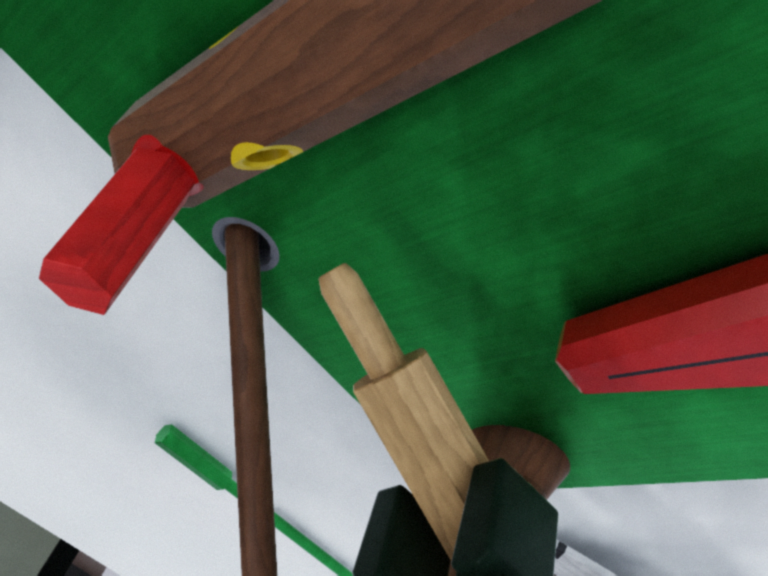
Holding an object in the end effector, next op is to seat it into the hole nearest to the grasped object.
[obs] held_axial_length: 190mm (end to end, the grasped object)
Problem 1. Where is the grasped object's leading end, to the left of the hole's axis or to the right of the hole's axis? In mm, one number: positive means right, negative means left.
7.7

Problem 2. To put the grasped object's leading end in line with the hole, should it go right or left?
Left

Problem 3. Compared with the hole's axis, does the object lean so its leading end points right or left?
Left

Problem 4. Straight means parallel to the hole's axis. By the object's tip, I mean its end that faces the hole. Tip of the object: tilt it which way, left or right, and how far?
18° to the right

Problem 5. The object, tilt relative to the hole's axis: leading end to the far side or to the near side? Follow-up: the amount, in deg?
Near side, 7°
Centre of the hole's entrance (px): [267, 157]
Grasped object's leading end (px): [331, 269]
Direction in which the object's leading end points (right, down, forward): [-0.49, -0.87, -0.06]
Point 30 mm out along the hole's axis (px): [298, 308]
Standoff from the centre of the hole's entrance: 24.1 mm
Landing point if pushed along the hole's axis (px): [306, 149]
